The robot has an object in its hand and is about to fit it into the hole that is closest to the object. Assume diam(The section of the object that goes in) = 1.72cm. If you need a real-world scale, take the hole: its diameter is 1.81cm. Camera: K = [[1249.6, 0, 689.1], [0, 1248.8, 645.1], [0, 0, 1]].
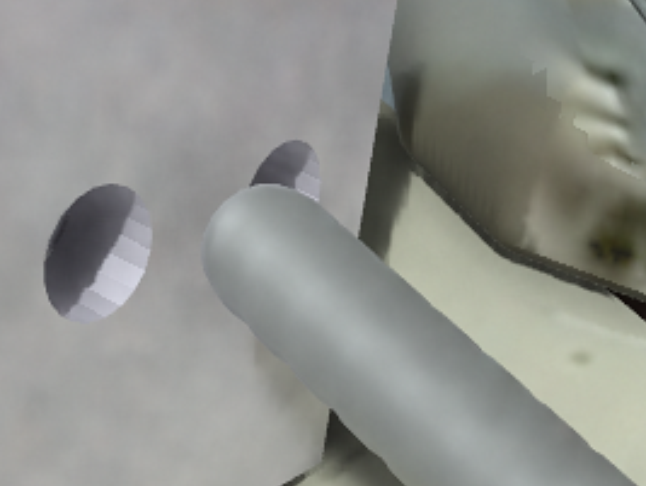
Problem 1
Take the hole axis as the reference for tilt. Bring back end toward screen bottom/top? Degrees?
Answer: Toward screen top, 13°
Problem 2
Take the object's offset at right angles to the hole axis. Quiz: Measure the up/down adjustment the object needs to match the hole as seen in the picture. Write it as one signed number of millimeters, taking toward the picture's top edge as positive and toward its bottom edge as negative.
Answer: -10.7 mm
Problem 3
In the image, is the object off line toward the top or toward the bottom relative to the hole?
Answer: Toward the top
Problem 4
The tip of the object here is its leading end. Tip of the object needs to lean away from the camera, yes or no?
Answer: No
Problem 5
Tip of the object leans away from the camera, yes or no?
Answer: Yes
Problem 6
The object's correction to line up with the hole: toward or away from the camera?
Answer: Toward
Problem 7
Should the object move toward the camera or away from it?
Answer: toward
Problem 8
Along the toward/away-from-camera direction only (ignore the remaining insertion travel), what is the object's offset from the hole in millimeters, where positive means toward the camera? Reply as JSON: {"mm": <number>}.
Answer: {"mm": -3.8}
